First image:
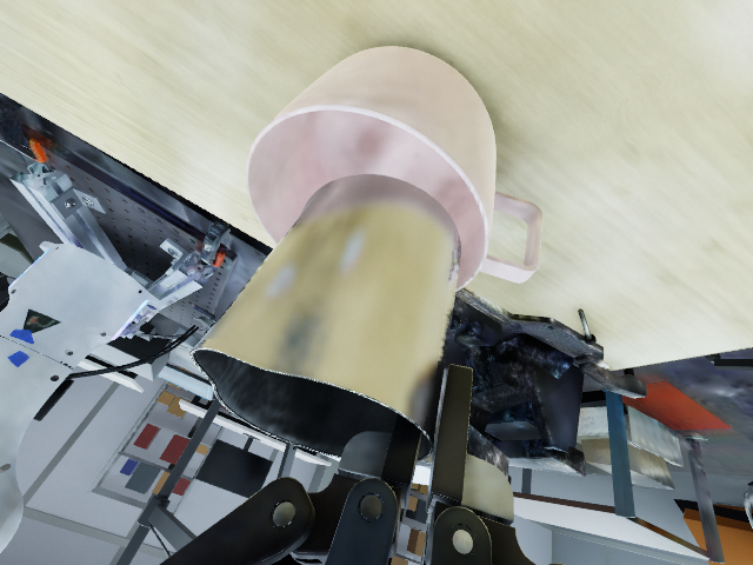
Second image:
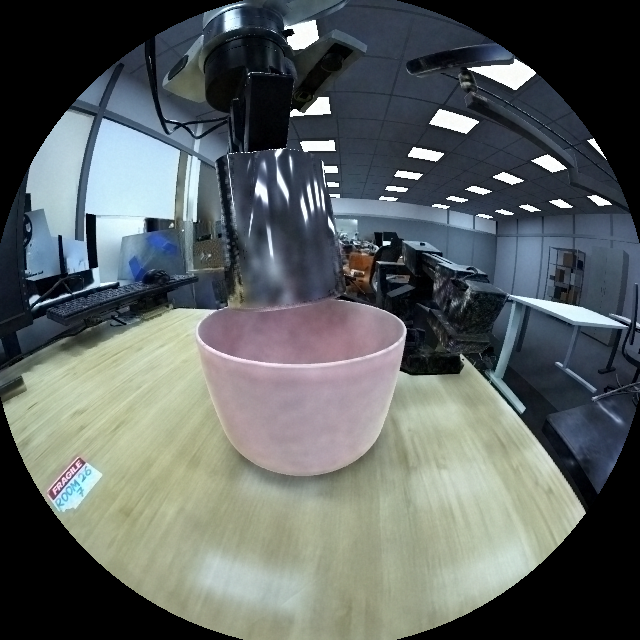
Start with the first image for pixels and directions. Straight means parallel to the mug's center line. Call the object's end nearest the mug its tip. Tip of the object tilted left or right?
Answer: Left
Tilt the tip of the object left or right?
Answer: Right
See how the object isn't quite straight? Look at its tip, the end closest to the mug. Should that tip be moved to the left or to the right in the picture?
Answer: Right
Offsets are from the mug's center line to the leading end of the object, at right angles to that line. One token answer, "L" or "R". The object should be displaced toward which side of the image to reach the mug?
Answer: L
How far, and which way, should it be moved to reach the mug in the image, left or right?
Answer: 11.0 mm left
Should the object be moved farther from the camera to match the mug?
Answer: Yes
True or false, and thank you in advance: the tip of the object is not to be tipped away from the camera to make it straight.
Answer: True
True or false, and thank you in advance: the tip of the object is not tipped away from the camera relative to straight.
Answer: False
